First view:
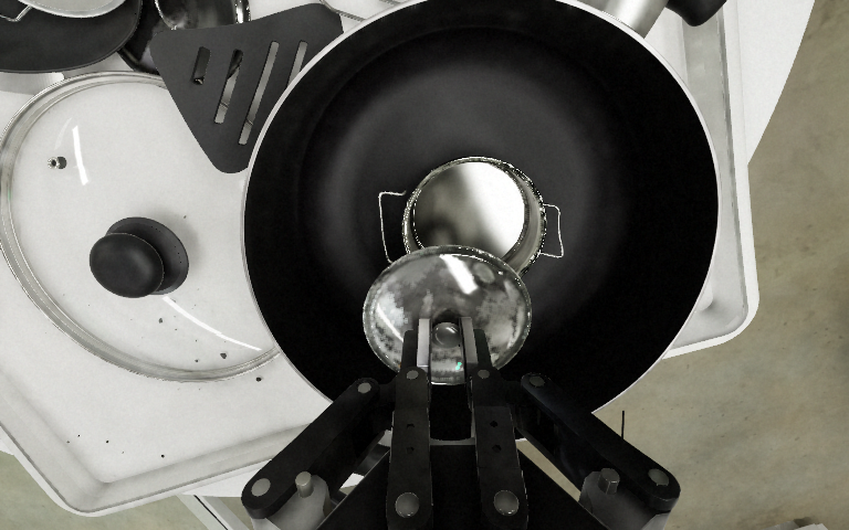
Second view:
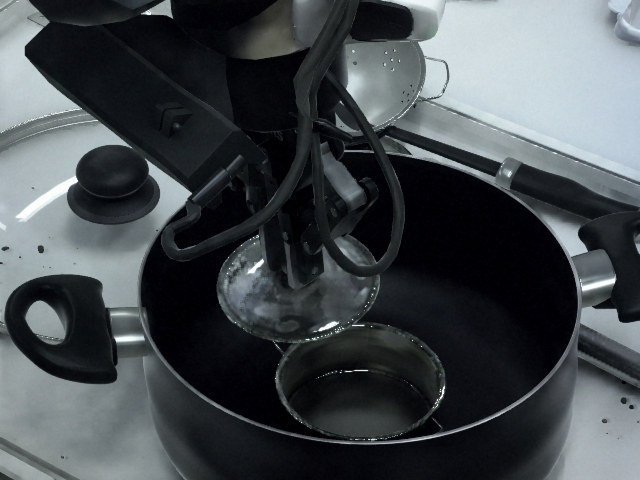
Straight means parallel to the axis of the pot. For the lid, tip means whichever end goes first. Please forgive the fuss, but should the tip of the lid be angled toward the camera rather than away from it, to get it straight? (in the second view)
Yes

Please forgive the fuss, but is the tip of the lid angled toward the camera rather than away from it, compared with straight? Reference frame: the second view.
No

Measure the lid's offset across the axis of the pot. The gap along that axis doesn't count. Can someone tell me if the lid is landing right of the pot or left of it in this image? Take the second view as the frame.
It's landing left of it.

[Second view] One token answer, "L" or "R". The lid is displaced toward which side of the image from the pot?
L

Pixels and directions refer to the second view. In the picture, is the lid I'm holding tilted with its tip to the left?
No

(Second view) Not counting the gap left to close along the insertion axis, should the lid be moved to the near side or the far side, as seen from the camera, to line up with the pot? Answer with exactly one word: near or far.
far

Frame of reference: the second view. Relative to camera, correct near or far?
Far
